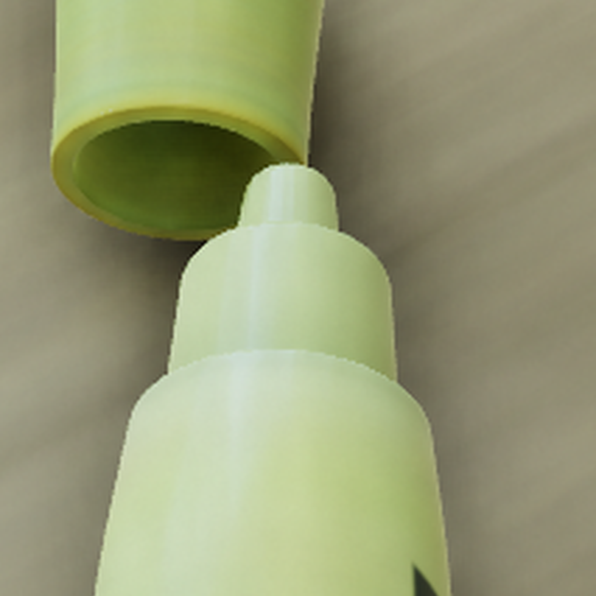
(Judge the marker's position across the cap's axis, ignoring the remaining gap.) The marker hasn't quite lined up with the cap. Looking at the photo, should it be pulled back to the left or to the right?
It should be pulled back to the left.

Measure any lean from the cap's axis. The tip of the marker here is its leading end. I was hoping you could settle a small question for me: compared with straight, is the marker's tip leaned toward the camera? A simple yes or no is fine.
No

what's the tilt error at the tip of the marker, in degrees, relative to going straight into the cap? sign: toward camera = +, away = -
-11°

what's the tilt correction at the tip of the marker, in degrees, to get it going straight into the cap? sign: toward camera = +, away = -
+11°

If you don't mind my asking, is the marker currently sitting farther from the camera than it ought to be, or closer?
closer

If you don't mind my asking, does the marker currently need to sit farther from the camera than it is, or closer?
farther
